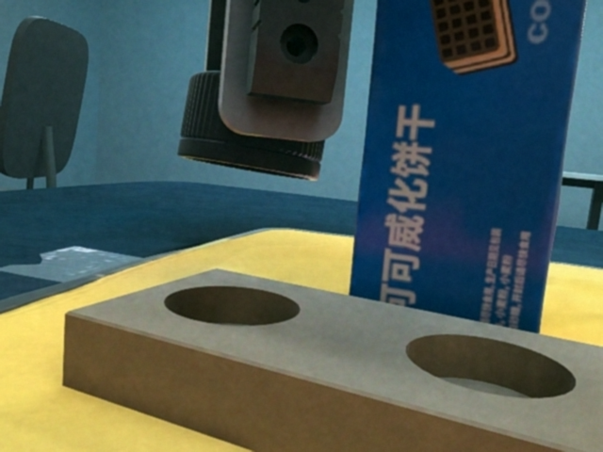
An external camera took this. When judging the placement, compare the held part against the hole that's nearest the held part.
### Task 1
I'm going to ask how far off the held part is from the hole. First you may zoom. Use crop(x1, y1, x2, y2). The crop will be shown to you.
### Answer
crop(30, 82, 400, 452)
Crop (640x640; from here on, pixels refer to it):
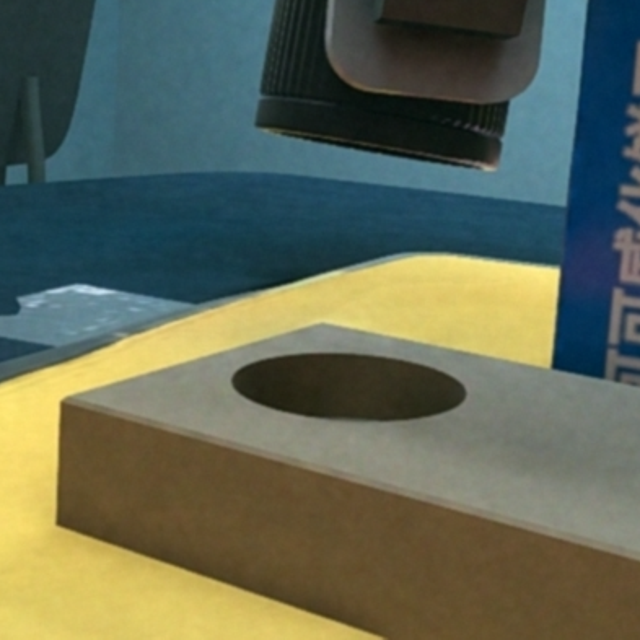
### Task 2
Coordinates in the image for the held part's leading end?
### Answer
(377, 150)
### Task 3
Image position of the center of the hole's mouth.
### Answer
(350, 383)
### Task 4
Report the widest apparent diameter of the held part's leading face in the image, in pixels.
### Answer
247 px
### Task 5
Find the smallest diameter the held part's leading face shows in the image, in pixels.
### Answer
9 px
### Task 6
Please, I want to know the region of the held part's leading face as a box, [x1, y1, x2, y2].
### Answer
[253, 127, 497, 171]
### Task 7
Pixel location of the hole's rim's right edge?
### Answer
(466, 390)
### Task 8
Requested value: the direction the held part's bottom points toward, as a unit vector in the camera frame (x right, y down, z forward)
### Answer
[-0.17, 0.98, 0.05]
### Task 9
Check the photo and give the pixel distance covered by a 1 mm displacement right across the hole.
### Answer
7.2
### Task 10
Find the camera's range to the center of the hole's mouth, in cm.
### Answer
14.1 cm
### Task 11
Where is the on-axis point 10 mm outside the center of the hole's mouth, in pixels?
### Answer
(356, 313)
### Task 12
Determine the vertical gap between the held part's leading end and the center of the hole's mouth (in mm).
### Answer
33.1 mm
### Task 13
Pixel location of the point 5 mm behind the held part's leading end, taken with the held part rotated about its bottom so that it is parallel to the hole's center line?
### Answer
(380, 109)
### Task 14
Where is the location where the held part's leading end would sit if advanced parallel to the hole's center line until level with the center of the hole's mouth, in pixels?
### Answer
(357, 409)
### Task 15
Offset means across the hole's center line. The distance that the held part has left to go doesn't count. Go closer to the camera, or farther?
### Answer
Farther.
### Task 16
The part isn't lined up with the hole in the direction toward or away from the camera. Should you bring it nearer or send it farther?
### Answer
Farther
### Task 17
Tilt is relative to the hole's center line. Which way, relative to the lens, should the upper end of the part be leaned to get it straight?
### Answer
Toward the lens
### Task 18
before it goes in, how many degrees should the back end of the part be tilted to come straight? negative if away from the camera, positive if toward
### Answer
+4.9°
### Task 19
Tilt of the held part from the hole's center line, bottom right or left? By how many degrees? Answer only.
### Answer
Left, 5.0°
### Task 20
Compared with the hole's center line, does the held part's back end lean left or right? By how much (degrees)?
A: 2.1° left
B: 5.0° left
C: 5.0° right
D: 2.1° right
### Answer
C
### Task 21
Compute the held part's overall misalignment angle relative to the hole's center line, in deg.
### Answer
7.0°
